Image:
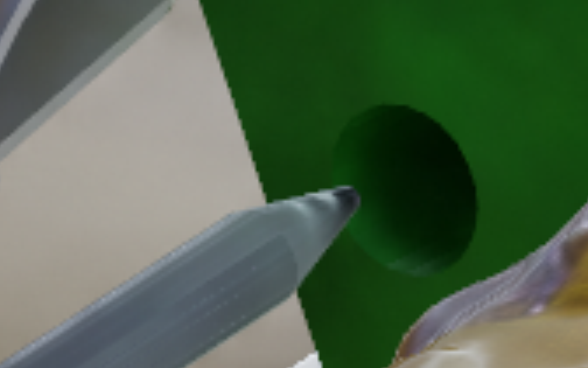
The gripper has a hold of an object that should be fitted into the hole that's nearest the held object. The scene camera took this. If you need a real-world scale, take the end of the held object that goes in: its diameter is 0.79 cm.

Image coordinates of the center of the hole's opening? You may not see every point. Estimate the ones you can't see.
(403, 189)
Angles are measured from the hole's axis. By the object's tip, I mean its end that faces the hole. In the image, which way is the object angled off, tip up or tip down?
Tip up
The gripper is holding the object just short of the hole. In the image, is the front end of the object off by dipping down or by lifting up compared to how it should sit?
up
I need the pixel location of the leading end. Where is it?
(349, 197)
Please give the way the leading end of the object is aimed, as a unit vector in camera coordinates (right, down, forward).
[0.55, -0.41, 0.73]
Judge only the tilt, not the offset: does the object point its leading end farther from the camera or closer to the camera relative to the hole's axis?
Closer
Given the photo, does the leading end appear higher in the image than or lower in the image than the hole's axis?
Higher
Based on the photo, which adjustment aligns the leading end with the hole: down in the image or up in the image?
Down
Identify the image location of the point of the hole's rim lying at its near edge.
(466, 160)
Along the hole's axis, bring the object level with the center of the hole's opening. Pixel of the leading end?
(407, 170)
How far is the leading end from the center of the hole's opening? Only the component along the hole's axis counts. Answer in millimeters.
7.3 mm
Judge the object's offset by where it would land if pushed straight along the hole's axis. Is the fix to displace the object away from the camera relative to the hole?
Yes
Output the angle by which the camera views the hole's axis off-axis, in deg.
40.7
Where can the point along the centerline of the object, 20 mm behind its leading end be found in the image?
(190, 303)
